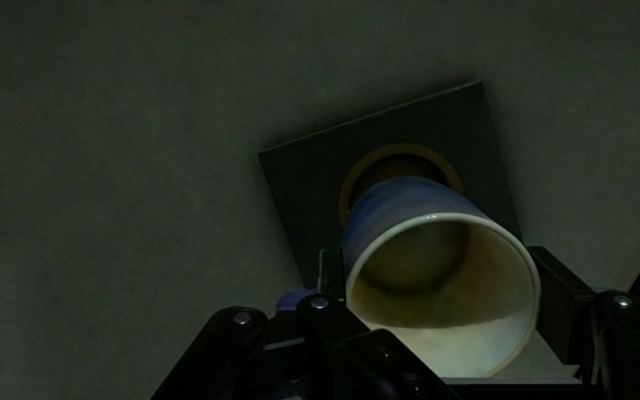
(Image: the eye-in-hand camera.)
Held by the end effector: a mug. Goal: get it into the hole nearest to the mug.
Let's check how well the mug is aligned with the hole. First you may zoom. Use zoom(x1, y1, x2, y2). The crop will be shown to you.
zoom(260, 80, 500, 320)
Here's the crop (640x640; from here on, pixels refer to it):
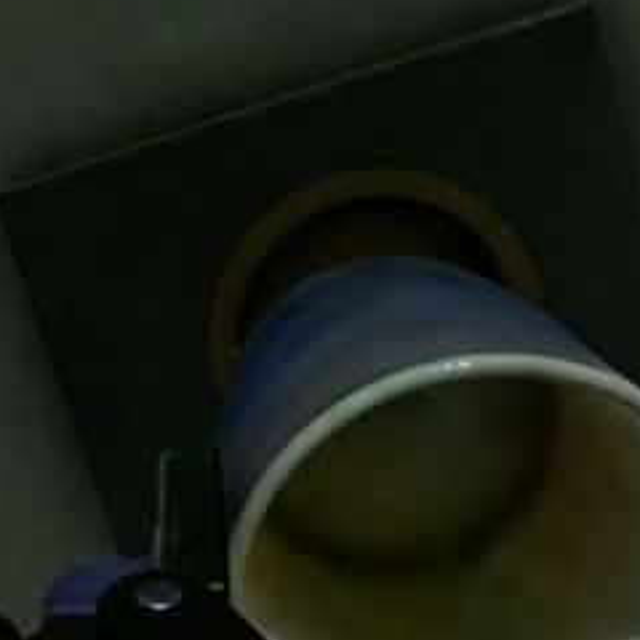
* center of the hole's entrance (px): [377, 336]
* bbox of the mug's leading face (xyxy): [224, 254, 548, 558]
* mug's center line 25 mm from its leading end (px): [415, 470]
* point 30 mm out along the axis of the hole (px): [397, 370]
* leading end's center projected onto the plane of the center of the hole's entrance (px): [343, 327]
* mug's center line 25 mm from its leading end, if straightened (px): [409, 458]
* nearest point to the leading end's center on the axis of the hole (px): [428, 422]

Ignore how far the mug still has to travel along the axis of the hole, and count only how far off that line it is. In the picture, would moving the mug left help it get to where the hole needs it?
No

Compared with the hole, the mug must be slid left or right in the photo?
Right

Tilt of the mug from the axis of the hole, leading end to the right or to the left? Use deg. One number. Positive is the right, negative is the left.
-2

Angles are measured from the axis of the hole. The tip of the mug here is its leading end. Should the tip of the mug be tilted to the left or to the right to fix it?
The tip should be tilted to the right.

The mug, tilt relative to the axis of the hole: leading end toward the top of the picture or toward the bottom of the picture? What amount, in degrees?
up, 4°

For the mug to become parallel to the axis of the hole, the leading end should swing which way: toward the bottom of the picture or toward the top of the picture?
down

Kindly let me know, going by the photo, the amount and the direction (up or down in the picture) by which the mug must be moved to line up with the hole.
Down, 1.9 mm

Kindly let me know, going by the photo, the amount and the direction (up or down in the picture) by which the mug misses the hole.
Up, 1.9 mm
